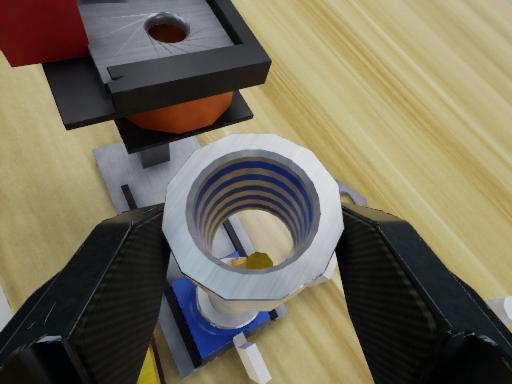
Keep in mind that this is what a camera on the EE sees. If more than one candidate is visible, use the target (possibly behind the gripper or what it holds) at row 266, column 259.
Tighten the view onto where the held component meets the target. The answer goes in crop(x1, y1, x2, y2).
crop(160, 180, 340, 360)
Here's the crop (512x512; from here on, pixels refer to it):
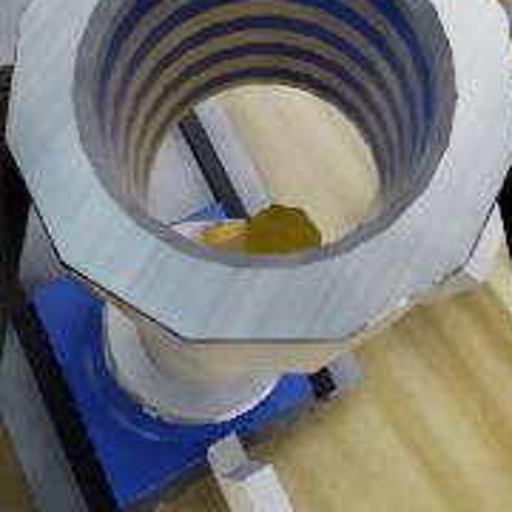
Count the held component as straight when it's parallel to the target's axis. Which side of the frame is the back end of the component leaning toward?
Left
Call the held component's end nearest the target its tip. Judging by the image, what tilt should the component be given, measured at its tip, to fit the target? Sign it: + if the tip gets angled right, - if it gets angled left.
-13°
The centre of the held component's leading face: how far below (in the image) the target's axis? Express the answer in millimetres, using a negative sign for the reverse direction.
-5.3
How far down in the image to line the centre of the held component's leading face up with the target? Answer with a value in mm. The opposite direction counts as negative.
5.3
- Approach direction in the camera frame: [-0.23, 0.43, 0.88]
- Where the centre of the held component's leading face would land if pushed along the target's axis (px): [254, 206]
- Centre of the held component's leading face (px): [264, 194]
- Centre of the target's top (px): [284, 244]
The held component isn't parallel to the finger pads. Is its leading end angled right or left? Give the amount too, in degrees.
Right, 1 degree
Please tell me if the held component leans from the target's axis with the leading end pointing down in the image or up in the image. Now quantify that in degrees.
Up, 1 degree
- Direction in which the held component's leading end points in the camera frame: [-0.01, 0.42, 0.91]
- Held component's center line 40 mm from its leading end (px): [265, 89]
